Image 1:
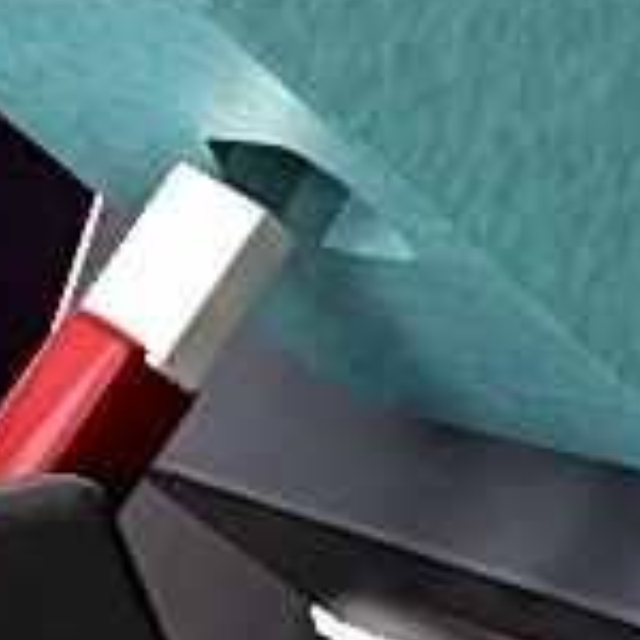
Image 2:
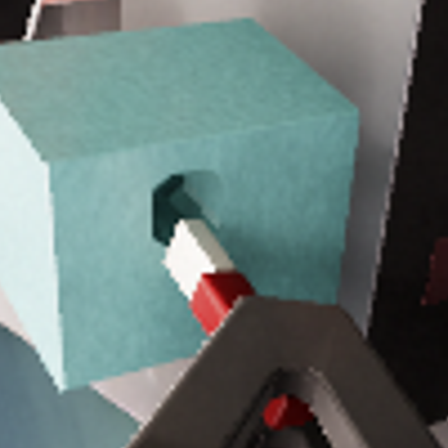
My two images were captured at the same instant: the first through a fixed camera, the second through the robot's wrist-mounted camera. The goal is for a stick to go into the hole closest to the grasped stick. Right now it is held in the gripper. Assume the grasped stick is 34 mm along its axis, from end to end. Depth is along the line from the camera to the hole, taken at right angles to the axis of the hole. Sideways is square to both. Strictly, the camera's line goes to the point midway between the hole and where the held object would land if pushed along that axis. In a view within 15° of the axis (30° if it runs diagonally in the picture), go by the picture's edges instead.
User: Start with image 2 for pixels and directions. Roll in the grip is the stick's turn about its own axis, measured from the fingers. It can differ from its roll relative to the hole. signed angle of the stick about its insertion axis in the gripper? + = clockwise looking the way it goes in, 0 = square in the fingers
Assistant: +14°
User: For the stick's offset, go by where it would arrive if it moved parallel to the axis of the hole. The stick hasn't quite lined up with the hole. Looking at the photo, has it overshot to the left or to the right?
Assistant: It has overshot to the left.
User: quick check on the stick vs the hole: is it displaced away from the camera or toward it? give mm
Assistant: away from the camera, 3 mm
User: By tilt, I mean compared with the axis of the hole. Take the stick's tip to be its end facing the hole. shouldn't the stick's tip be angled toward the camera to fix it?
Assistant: no
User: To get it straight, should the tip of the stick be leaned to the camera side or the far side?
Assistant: Lean it 9° to the far side.
